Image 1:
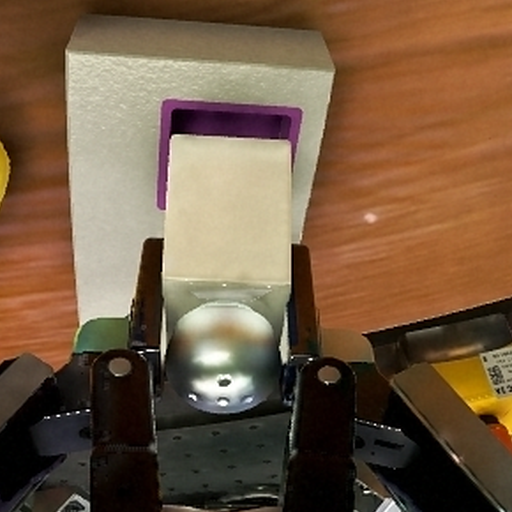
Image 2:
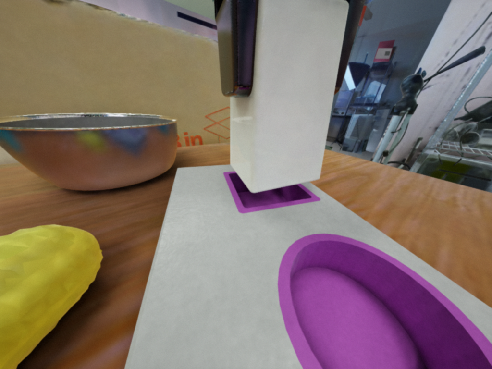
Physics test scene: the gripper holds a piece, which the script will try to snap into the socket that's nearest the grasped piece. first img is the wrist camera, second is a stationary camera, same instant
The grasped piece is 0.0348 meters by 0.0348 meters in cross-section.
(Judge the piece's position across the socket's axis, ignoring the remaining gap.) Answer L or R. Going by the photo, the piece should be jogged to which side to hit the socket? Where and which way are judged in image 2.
L

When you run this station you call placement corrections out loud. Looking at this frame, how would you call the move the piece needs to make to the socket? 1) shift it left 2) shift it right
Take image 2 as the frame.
1

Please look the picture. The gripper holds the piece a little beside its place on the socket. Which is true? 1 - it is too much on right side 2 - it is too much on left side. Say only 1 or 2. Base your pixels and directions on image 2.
1

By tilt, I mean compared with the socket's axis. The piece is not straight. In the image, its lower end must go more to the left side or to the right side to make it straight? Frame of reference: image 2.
left

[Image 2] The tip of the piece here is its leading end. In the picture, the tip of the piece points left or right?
right

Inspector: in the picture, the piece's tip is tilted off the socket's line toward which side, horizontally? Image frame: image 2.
Right

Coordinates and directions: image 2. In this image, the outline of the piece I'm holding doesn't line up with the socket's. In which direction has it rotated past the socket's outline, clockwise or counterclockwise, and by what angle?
Counterclockwise, 3°.

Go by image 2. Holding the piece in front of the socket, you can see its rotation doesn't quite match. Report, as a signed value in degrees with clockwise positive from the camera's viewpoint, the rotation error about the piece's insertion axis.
-3 degrees

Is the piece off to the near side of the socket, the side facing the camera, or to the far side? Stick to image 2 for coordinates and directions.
near

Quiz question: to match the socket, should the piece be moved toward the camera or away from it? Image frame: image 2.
Away from it
